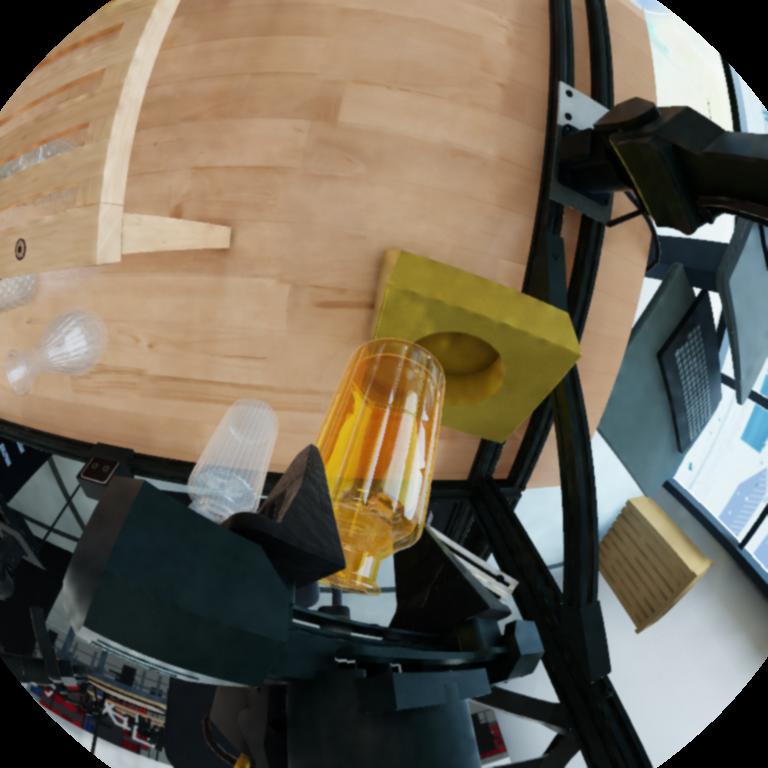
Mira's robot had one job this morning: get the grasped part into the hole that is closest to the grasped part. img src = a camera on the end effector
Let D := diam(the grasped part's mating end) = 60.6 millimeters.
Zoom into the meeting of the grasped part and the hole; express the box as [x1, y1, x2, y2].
[170, 240, 610, 680]
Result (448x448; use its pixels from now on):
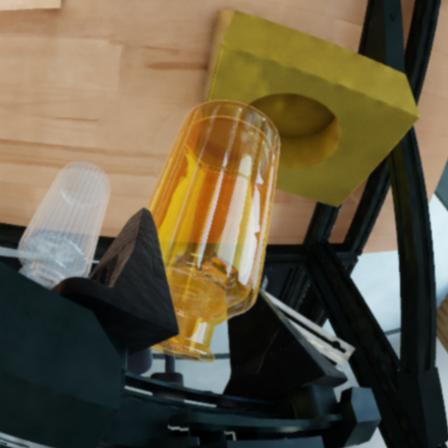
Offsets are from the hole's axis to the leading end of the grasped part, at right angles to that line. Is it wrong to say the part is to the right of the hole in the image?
Yes
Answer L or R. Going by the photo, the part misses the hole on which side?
L
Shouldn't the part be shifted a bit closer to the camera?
Yes
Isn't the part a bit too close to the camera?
No
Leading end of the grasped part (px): [230, 136]
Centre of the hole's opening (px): [287, 135]
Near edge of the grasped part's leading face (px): [234, 99]
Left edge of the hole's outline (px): [235, 125]
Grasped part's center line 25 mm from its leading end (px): [222, 168]
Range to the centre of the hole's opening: 19.2 cm
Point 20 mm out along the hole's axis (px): [285, 161]
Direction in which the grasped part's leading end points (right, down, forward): [0.22, -0.73, 0.65]
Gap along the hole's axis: 0.8 mm
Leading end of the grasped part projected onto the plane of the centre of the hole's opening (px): [231, 135]
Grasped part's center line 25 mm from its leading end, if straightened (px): [222, 168]
